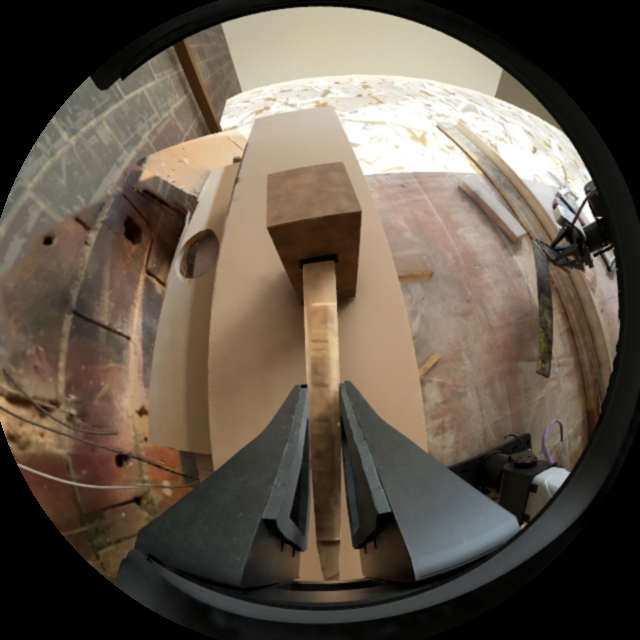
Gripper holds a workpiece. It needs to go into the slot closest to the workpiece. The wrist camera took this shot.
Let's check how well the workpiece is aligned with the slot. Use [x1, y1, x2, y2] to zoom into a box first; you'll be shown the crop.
[230, 200, 400, 370]
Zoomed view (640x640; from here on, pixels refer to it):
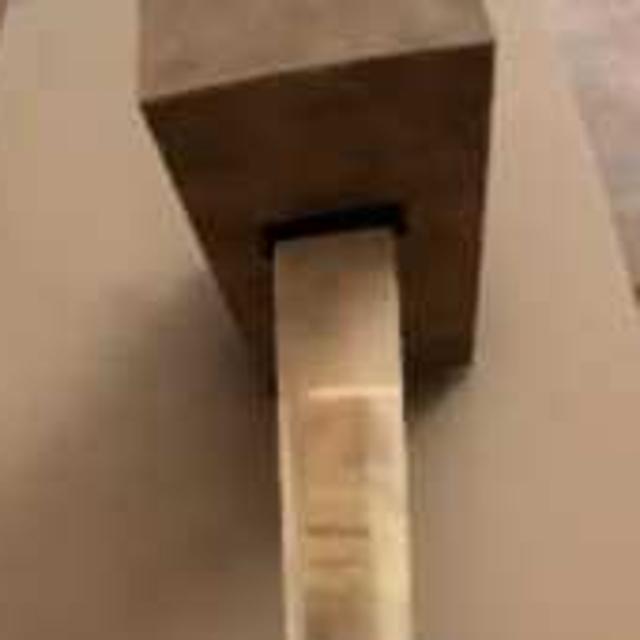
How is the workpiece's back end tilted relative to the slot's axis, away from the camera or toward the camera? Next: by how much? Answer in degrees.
0°
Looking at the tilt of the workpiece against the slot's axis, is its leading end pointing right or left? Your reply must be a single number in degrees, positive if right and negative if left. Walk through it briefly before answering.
Leading end at x=336, y=236
50 mm back along its center line: x=356, y=595
If it were straight, that would be at x=393, y=591
The difference has a component of 36.9 px left
At about 8.48 px/mm, that's 36.9 / 8.48 = 4.4 mm
Its back end leans asin(4.4 / 50) = 5° that way, so its leading end points right
Answer: 5
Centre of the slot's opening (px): x=333, y=230
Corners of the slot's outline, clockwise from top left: x=253, y=226, x=406, y=200, x=408, y=236, x=264, y=260
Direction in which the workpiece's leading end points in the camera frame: [-0.05, -0.94, 0.33]
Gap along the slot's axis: 2.3 mm
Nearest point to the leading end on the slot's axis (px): x=335, y=243
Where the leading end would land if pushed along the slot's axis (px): x=334, y=223
